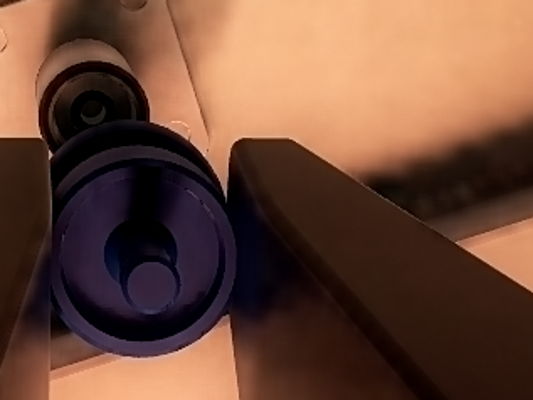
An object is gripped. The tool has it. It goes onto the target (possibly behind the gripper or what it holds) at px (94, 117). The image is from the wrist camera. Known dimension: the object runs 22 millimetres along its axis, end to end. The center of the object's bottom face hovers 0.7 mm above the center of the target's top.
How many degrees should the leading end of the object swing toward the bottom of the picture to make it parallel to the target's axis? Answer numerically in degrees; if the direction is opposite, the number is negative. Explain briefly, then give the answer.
Leading end at (127, 214)
20 mm back along its center line: (149, 278)
If it were straight, that would be at (150, 286)
The difference has a component of 7.4 px toward the top of the picture
At about 15.84 px/mm, that's 7.4 / 15.84 = 0.5 mm
Its back end leans asin(0.5 / 20) = 1° that way, so its leading end points toward the bottom of the picture
So: -1

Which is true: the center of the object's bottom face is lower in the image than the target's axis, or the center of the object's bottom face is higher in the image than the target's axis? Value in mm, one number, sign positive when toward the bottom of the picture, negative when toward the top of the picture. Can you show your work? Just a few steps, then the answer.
Leading end at (127, 214), target at (94, 117)
Gap along the axis ≈ 0.7 mm
Pushed straight on, it lands at (126, 212)
Its miss has a component of 95.3 px toward the bottom of the picture
Scale that way ≈ 13.2 px/mm
Offset = 95.3 / 13.2 = 7.2 mm
So: 7.2

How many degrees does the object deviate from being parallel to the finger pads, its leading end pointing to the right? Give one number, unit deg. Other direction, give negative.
0
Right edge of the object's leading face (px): (223, 213)
